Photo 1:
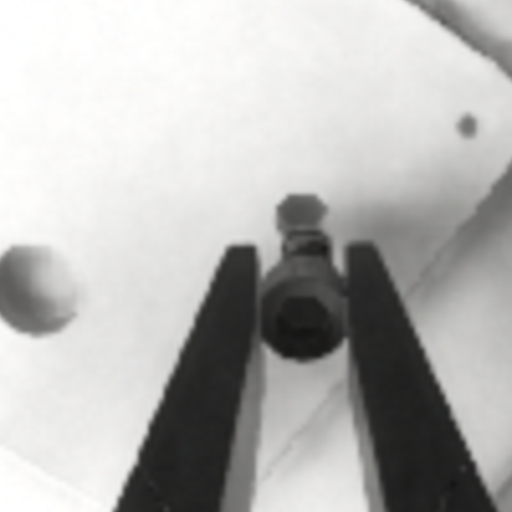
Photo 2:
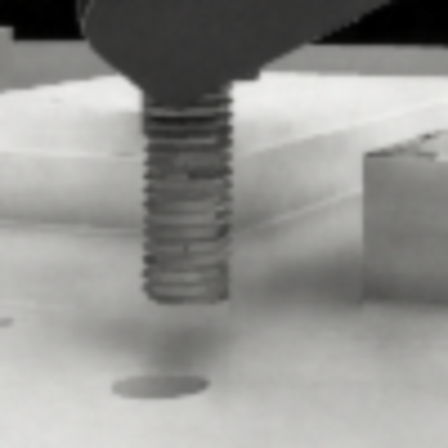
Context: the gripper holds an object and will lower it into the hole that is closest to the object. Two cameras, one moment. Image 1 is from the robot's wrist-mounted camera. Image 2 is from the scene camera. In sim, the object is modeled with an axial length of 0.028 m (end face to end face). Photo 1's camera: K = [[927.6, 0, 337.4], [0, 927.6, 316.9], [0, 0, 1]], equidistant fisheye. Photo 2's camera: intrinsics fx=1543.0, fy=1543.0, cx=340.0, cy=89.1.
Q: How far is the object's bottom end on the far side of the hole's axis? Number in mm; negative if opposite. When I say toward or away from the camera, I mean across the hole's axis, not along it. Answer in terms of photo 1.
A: +2.6
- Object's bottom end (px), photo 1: [306, 248]
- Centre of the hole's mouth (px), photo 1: [302, 218]
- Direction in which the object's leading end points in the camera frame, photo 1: [-0.02, -0.41, 0.91]
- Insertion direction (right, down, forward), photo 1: [-0.05, -0.37, 0.93]
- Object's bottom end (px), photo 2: [185, 295]
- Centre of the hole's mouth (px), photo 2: [160, 384]
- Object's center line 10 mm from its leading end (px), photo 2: [187, 188]
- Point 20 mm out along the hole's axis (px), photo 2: [154, 168]
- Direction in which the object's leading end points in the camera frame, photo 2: [-0.03, 0.99, 0.12]
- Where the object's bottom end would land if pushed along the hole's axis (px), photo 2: [187, 380]
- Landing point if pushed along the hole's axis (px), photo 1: [305, 233]
